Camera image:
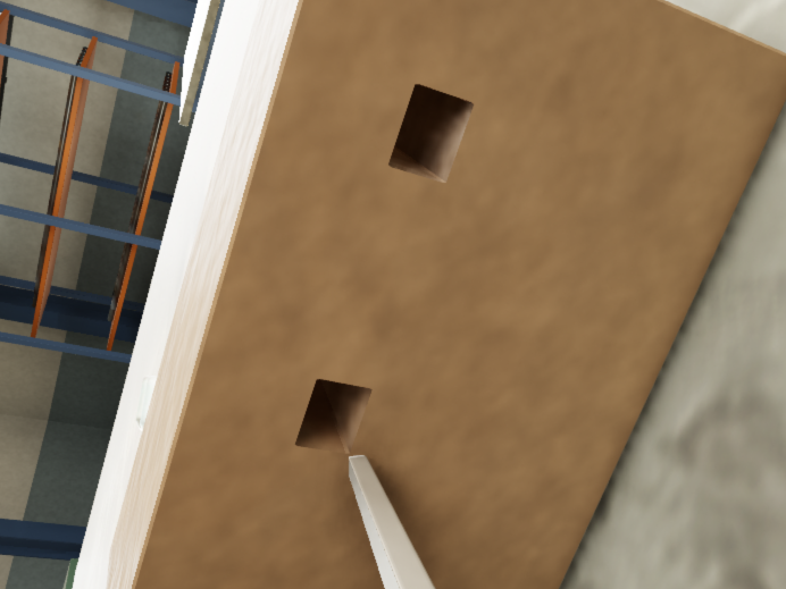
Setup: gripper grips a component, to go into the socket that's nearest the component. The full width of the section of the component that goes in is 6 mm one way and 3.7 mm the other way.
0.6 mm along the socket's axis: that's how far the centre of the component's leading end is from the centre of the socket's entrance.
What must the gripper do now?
Turn the component 17° clockwise, as seen from its rear end. Move the component 7.7 mm closer to the camera. Then push it straight in.
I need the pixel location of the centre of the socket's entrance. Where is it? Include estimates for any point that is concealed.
(333, 417)
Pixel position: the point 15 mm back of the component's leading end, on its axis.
(384, 530)
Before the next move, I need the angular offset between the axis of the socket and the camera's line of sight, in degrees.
32
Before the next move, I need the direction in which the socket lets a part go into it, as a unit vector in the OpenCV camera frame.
[-0.26, -0.35, 0.90]
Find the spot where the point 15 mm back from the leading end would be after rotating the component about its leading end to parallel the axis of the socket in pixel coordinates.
(383, 531)
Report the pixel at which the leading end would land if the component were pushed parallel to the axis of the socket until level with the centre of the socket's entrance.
(355, 459)
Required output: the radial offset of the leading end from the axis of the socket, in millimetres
7.7
